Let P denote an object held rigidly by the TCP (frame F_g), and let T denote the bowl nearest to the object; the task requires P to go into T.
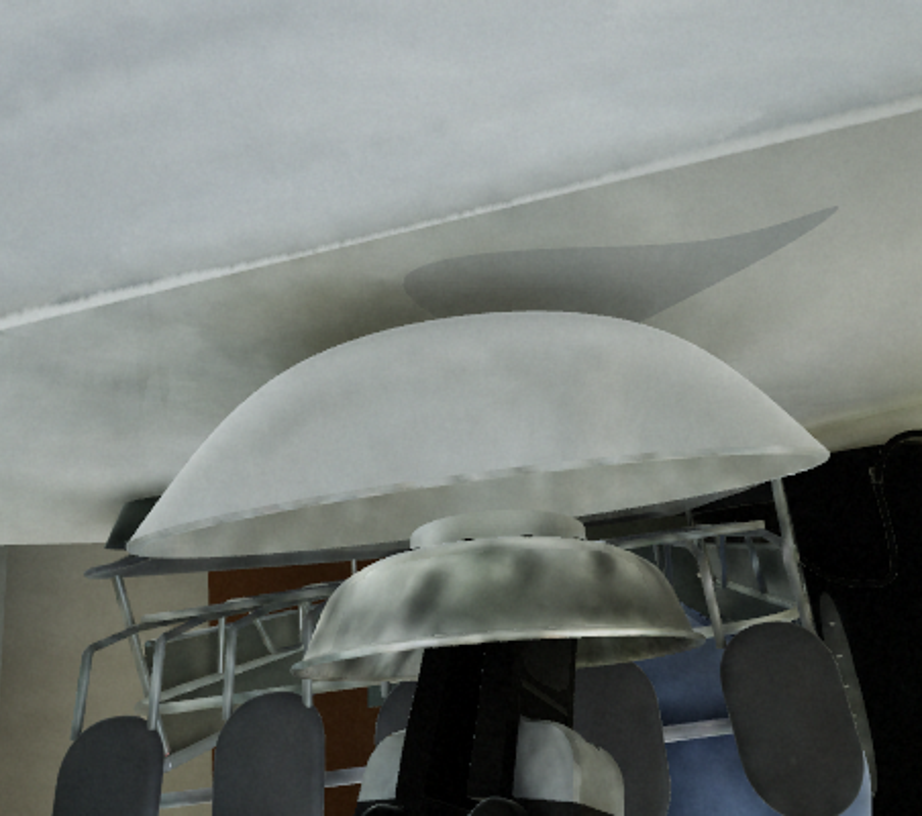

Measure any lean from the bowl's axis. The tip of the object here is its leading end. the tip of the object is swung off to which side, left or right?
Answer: right
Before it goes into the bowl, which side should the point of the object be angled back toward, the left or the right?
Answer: It should be angled back toward the left.
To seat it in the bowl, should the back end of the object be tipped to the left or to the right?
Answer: right
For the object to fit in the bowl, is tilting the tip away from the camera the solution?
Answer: No
